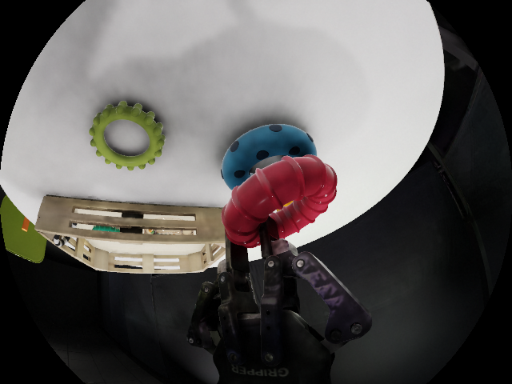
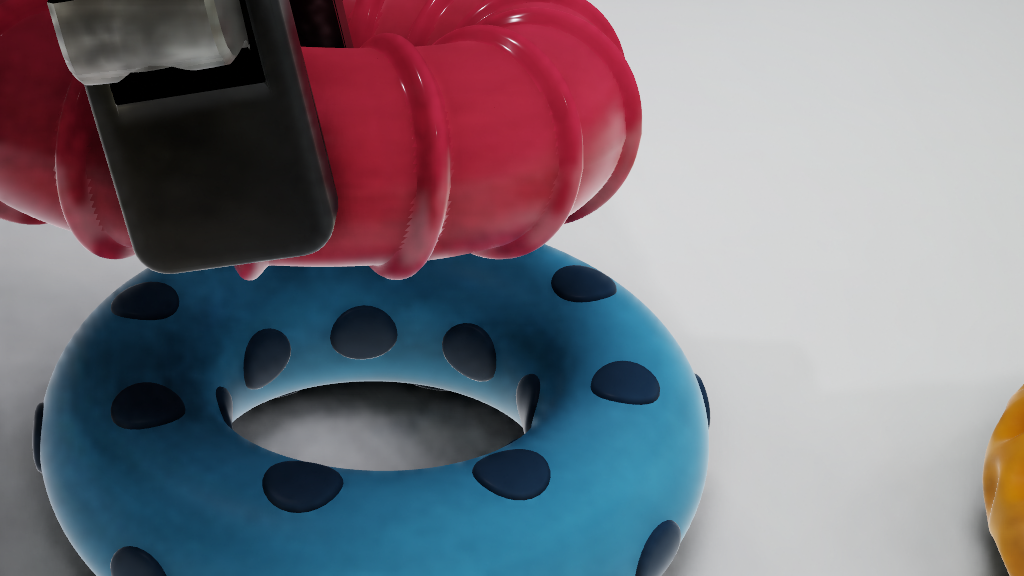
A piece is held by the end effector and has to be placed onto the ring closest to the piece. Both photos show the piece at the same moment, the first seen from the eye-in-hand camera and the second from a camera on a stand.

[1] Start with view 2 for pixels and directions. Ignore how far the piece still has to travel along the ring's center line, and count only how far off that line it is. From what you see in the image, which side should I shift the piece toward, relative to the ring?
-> The right
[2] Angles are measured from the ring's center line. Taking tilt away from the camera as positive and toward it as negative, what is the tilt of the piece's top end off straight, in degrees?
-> +11°
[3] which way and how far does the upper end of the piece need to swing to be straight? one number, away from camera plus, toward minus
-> -11°
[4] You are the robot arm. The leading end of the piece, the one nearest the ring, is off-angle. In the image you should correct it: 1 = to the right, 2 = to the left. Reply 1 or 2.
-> 1
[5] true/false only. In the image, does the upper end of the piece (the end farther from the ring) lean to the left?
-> false
